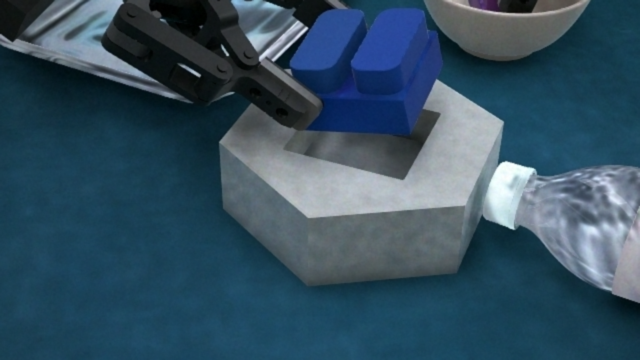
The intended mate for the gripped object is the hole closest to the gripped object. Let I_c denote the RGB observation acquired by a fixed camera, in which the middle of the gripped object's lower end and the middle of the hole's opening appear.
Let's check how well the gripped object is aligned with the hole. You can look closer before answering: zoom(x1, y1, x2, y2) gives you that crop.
zoom(290, 0, 560, 270)
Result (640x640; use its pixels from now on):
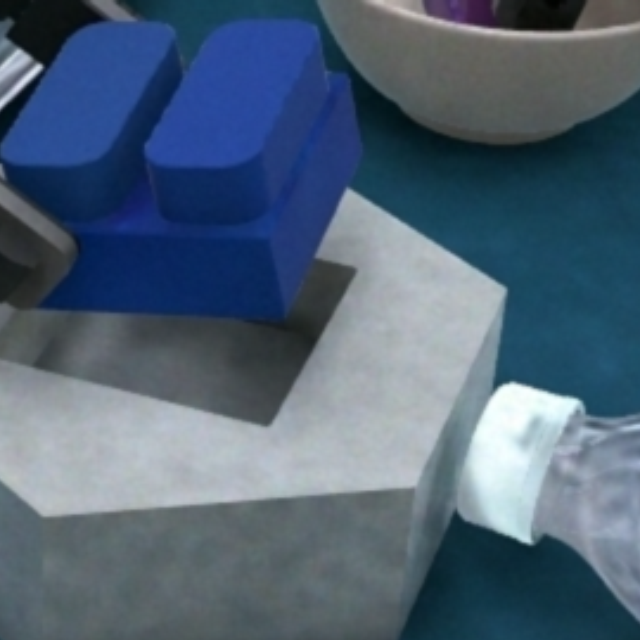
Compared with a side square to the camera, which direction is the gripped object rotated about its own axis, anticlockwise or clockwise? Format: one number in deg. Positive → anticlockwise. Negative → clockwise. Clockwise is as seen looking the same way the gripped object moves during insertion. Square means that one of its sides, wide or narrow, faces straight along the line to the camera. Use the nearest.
-26
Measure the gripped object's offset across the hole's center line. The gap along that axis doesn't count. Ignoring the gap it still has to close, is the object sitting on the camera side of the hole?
No
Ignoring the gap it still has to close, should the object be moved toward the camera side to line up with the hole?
Yes
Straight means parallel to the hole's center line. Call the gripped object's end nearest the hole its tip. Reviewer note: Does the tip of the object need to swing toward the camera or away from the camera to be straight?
The tip needs to swing 2° toward the camera.
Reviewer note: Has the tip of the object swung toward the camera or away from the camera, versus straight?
The tip has swung 2° away from the camera.
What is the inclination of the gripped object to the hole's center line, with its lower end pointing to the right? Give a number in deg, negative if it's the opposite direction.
13
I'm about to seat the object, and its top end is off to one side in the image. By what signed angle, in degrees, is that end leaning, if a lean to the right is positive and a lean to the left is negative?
-13°
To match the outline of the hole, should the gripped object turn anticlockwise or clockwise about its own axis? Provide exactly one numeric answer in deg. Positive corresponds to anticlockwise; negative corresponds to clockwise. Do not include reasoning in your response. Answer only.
-1
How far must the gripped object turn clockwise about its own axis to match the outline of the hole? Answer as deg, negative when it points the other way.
1
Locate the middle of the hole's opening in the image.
[175, 310]
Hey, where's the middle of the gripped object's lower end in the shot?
[191, 232]
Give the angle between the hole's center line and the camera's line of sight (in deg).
55
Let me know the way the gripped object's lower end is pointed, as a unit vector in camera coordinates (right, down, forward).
[0.22, 0.76, 0.62]
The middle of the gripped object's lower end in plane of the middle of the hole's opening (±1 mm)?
No
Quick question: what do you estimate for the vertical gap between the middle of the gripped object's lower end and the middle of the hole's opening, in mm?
16.9
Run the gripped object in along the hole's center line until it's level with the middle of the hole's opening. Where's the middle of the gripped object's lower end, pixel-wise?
[188, 295]
